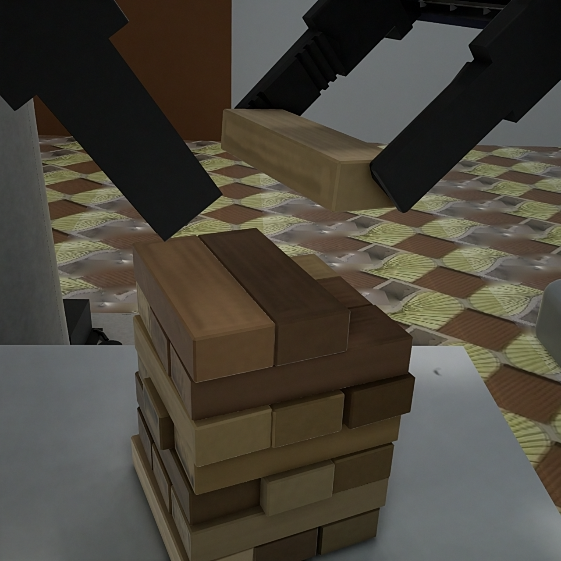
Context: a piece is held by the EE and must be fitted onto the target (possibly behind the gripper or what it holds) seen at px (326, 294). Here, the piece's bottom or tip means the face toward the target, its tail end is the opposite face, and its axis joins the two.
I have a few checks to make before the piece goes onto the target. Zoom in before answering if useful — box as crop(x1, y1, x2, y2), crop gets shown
crop(170, 110, 430, 370)
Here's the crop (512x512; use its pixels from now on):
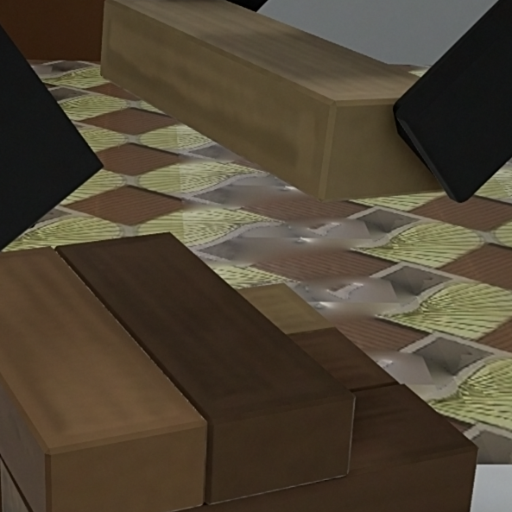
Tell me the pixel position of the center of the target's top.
(308, 363)
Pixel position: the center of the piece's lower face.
(258, 128)
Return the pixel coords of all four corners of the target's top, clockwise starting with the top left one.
(217, 345), (337, 326), (404, 381), (275, 405)
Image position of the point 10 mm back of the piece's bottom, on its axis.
(265, 62)
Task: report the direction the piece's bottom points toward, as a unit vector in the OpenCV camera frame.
[-0.10, 0.91, 0.40]
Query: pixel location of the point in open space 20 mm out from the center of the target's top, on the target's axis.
(316, 249)
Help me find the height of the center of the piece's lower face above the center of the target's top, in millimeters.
39.8 mm
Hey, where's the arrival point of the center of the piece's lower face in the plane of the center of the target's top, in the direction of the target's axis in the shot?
(246, 367)
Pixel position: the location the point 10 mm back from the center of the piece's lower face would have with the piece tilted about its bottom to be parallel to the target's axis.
(261, 62)
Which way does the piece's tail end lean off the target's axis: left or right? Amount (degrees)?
Right, 3 degrees
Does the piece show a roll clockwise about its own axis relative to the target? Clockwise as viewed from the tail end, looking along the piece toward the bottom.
No
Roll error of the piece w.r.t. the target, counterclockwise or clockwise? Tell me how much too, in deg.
Counterclockwise, 6 degrees
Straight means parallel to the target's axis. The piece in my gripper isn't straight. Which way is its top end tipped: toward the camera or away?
Away from the camera.
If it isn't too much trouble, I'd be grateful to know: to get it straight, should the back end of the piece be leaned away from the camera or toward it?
Toward
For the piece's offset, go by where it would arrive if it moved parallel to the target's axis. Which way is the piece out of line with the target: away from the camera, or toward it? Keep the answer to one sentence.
It is out of line toward the camera.
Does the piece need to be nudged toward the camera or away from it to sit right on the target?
Away from it
